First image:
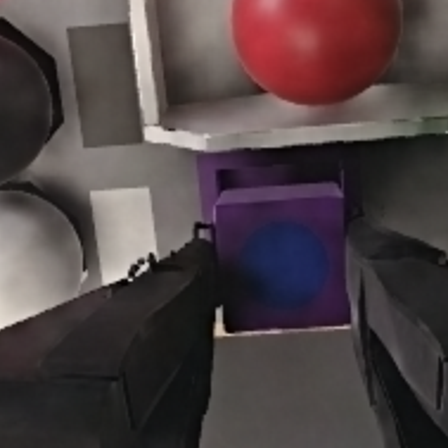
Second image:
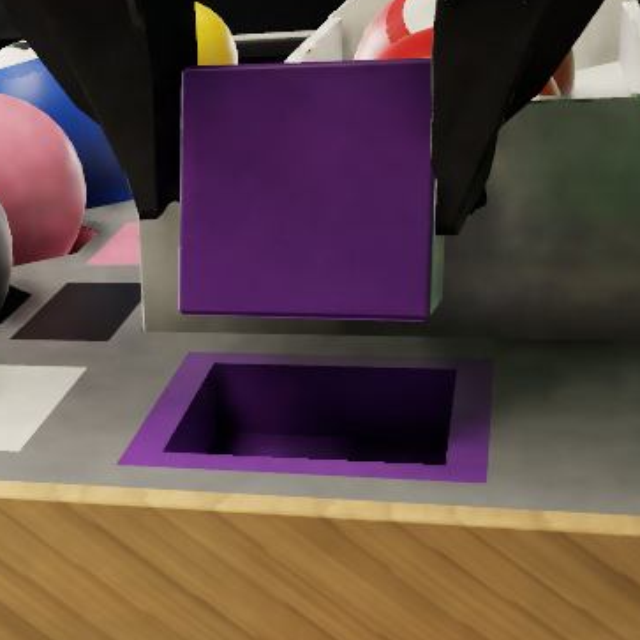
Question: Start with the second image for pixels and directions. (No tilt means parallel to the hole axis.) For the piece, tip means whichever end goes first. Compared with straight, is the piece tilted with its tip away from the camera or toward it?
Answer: It's tilted with its tip toward the camera.
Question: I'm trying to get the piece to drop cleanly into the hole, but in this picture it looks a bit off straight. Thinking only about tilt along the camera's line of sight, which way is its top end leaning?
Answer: Away from the camera
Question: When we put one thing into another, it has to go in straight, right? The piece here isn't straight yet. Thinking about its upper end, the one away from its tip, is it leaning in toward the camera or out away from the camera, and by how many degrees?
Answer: Out away from the camera, 12.9 degrees.
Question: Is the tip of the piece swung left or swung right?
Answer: It's swung left.
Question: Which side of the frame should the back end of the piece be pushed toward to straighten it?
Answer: Left
